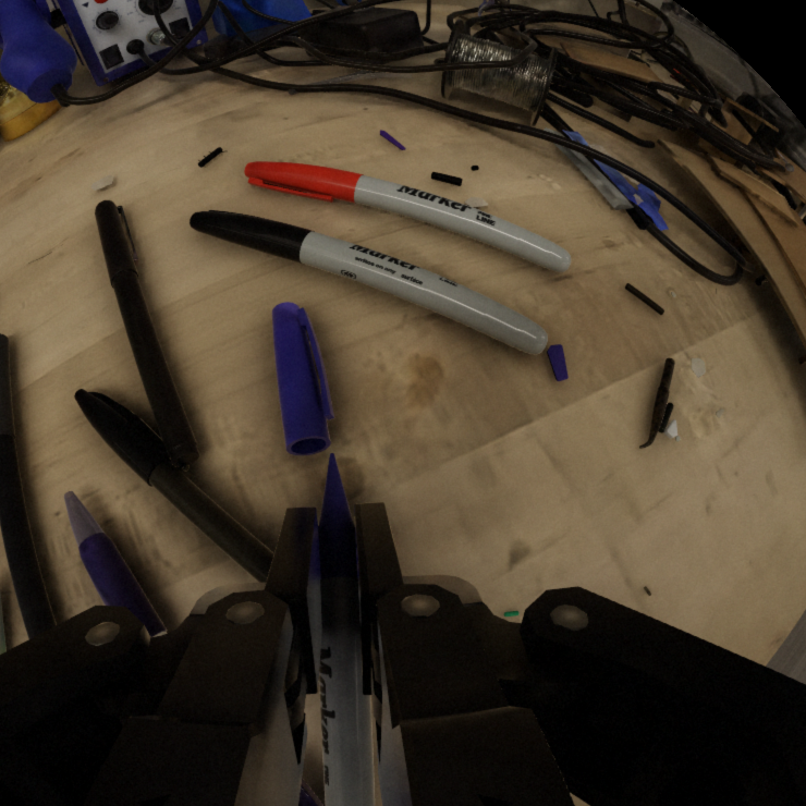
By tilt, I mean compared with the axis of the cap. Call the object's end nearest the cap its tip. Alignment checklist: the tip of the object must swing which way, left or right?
left

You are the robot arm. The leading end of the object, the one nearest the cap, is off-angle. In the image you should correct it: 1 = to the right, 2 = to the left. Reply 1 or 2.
2

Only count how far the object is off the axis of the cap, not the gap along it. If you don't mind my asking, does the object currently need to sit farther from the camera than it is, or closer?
farther

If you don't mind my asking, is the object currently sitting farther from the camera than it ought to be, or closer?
closer

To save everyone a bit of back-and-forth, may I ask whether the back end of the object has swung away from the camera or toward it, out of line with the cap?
Toward

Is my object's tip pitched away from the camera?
Yes.

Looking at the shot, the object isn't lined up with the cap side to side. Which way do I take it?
Left

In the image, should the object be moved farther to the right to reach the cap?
No

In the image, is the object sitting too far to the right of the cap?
Yes
